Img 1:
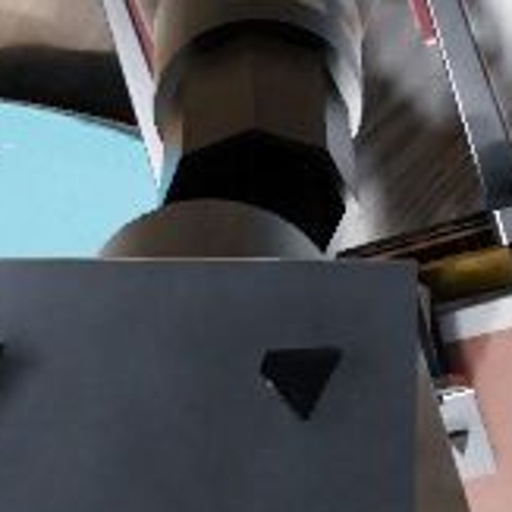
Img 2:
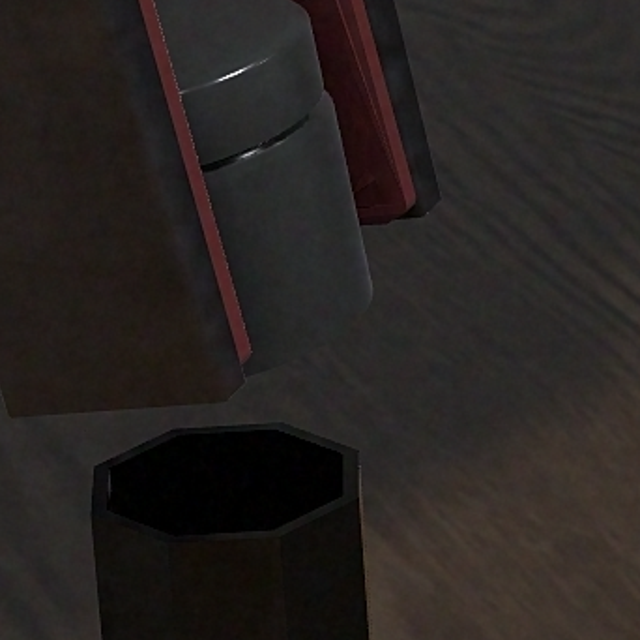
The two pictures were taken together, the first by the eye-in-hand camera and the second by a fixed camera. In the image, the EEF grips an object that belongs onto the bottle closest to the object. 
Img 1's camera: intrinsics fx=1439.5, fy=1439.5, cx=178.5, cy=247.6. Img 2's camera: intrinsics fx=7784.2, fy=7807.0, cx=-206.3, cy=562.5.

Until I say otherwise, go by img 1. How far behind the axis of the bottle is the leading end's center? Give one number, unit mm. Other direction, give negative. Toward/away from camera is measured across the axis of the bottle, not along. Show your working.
Img 1: leading end at [209, 314], bottle at [257, 211]
Img 2: leading end at [199, 324], bottle at [224, 481]
Let g be the gap along the axis, d the offset away from img 1's camera, and s the offset to the right in img 1
s ≈ -5.8 mm
In img 1 it looks 12.2 mm out along the axis: 0.59 g + 0.81 d + 0.02 s = 12.2
In img 2 it looks 13.9 mm out along the axis: 0.91 g - 0.21 d + 0.37 s = 13.9
Solving: g = 18.1 mm, d = 2.0 mm
Answer: +2.0

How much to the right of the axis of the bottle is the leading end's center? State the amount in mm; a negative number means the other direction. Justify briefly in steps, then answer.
Leading end at [209, 314], bottle at [257, 211]
Gap along the axis ≈ 18.2 mm
Pushed straight on, it lands at [212, 223]
Its miss has a component of 44.6 px to the left
Scale that way ≈ 7.75 px/mm
Offset = 44.6 / 7.75 = 5.8 mm
Answer: -5.8

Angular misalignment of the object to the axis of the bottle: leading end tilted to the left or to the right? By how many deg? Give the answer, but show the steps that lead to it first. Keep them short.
Leading end at [209, 314]
10 mm back along its center line: [207, 361]
If it were straight, that would be at [208, 371]
The difference has a component of 0.9 px to the left
At about 8.78 px/mm, that's 0.9 / 8.78 = 0.1 mm
Its tail end leans asin(0.1 / 10) = 1° that way, so its leading end points to the right
Answer: 1 degree right

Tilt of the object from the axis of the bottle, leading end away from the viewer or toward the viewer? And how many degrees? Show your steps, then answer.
If it were straight, the object would be seen about 40° from end-on
It's seen about 33° from end-on
Its tail end leans 40 - 33 = 7° toward the viewer, so its leading end points away from the viewer
Answer: 7 degrees away
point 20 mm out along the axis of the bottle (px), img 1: [258, 312]
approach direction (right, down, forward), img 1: [0.04, -0.61, 0.79]
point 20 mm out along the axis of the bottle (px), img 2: [207, 277]
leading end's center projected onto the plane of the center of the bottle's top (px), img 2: [214, 510]

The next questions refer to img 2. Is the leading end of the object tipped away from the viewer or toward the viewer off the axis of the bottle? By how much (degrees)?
3 degrees toward

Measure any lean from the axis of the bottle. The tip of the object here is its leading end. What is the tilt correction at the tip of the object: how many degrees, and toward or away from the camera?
3° away from the camera

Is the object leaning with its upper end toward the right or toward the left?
Its upper end is leaning toward the left.

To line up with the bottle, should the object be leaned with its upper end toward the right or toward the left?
Its upper end should be leaned toward the right.

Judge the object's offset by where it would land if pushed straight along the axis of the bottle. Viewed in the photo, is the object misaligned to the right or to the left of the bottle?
Left

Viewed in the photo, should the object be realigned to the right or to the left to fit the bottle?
Right
